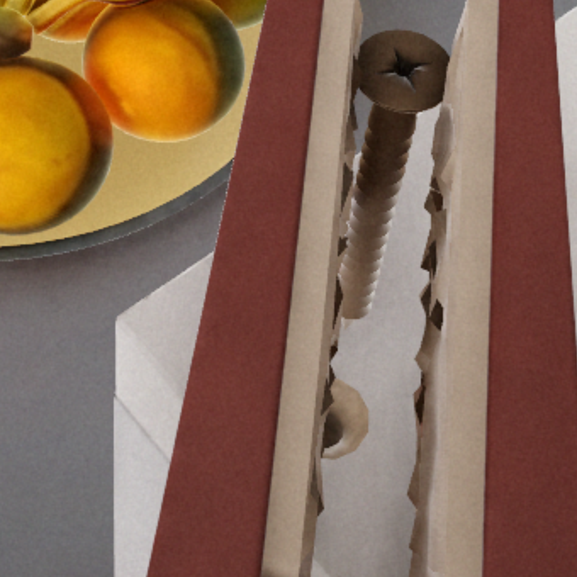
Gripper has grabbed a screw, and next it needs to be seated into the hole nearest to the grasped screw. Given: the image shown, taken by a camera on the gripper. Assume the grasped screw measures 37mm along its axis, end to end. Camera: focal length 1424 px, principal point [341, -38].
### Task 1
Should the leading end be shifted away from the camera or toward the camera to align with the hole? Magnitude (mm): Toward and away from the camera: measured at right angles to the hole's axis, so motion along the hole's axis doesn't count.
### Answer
toward, 6.2 mm
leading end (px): [345, 329]
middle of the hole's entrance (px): [326, 417]
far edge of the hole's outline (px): [333, 383]
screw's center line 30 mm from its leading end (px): [391, 124]
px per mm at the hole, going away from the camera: 10.6
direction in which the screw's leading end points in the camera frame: [-0.11, 0.69, 0.72]
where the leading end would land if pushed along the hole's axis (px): [339, 355]
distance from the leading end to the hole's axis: 6.2 mm
